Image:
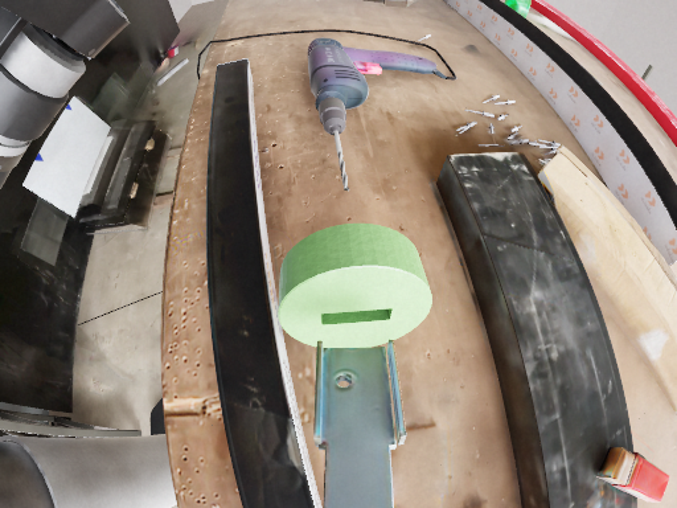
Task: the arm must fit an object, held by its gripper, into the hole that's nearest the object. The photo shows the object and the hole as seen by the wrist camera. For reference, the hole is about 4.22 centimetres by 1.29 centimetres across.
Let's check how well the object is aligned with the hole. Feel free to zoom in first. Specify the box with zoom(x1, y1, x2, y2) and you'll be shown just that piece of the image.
zoom(220, 218, 510, 508)
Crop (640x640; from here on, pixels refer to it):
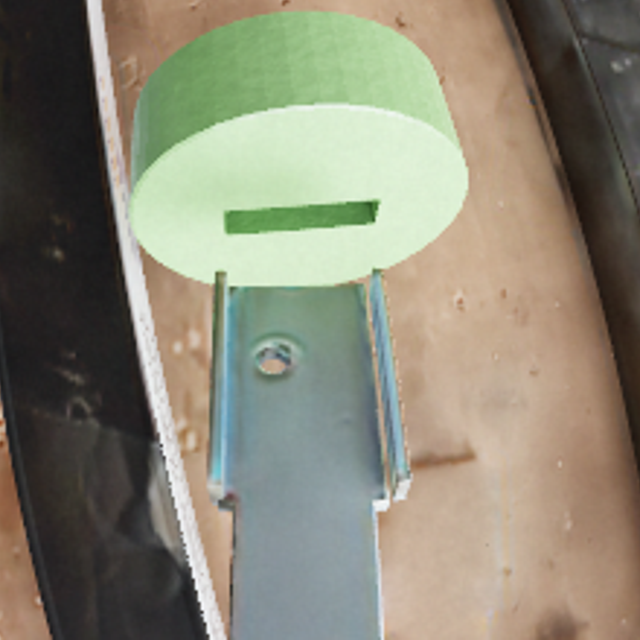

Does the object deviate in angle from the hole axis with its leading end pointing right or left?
right

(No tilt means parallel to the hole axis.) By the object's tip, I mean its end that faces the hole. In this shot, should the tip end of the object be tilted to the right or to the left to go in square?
It should be tilted to the left.

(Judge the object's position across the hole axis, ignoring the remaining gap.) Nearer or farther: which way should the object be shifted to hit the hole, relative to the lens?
Farther

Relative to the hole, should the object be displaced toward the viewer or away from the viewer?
Away from the viewer

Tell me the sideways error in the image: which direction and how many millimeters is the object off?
Left, 2.8 mm

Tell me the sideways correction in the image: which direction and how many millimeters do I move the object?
Right, 2.8 mm

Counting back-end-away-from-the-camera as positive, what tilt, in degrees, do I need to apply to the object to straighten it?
14 degrees

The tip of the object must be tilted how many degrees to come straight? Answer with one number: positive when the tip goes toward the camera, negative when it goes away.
+14°
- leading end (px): x=298, y=280
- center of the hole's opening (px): x=301, y=218
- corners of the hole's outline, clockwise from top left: x=222, y=211, x=380, y=198, x=375, y=223, x=224, y=235
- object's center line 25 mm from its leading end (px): x=301, y=368

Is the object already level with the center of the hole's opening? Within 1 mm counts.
no
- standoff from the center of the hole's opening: 24.1 mm
